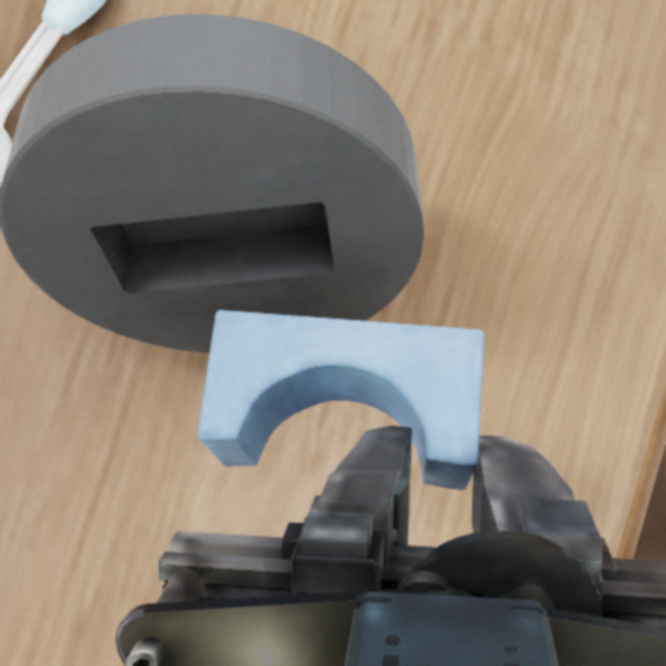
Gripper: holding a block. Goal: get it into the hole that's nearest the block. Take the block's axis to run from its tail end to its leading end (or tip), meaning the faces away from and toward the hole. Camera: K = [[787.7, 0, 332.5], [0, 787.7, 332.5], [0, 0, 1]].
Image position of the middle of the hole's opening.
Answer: (217, 251)
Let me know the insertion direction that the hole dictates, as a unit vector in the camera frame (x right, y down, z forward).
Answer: [-0.02, -0.85, 0.53]
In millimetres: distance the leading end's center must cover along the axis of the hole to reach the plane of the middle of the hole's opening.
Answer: 37.9 mm
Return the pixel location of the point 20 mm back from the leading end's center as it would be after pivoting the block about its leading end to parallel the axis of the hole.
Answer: (353, 415)
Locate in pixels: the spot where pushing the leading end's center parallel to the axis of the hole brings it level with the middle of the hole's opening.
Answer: (345, 221)
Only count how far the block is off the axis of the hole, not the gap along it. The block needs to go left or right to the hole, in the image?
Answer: Left
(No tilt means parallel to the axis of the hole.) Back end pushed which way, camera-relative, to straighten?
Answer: Toward the camera.
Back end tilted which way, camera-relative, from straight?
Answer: Away from the camera.
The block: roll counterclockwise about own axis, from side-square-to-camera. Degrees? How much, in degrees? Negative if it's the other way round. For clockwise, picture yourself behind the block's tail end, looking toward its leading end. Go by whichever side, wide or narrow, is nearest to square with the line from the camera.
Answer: +8
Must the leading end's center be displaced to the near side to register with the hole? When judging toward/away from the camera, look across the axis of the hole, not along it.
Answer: no
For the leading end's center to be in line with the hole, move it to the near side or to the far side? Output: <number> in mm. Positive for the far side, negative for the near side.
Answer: +14.3
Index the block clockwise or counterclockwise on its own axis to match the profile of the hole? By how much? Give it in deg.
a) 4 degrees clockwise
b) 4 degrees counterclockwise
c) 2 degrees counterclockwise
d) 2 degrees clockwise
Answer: c
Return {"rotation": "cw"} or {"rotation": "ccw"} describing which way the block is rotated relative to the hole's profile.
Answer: {"rotation": "cw"}
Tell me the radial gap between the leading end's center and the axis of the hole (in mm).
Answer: 37.8
